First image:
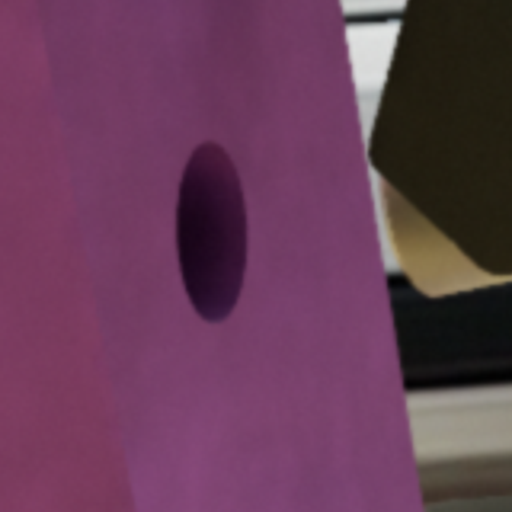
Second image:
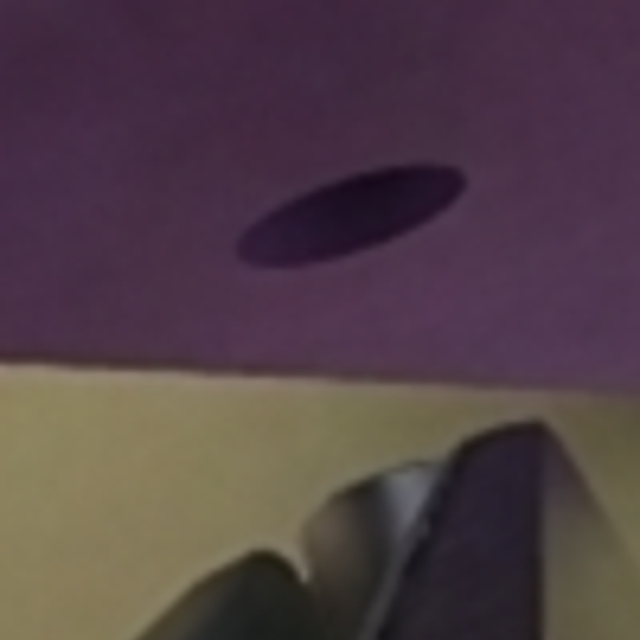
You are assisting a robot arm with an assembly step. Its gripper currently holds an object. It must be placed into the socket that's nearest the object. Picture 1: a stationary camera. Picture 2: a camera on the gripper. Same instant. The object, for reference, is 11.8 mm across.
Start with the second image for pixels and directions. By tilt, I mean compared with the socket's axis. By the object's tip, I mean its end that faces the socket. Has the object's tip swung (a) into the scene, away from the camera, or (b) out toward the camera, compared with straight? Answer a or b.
a
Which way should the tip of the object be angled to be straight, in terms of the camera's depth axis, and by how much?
Toward the camera, 10°
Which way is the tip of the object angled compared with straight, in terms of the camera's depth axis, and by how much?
Away from the camera, 10°
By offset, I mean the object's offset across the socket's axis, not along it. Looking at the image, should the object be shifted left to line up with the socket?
No
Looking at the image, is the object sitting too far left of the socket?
Yes
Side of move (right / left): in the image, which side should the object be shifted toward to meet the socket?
Right
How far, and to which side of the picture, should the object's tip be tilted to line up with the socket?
2° to the left
